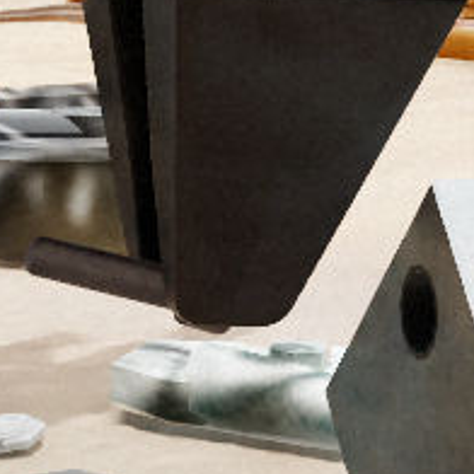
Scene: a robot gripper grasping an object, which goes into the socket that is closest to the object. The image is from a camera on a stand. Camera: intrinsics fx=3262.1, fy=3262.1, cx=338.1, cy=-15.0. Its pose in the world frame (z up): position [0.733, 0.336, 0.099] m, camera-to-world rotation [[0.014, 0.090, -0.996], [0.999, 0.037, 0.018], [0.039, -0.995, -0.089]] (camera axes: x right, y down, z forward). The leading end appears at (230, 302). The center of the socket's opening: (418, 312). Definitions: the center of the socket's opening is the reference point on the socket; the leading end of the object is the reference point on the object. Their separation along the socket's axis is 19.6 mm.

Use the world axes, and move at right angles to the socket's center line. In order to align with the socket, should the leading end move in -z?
yes

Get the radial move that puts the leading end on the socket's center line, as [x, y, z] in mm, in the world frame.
[-0.5, -0.2, -1.7]

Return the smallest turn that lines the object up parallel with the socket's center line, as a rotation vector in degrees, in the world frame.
[13, 5, 3]

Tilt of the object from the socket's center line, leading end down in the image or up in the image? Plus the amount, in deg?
15° down
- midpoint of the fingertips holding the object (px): (221, 315)
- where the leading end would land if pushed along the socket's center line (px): (421, 296)
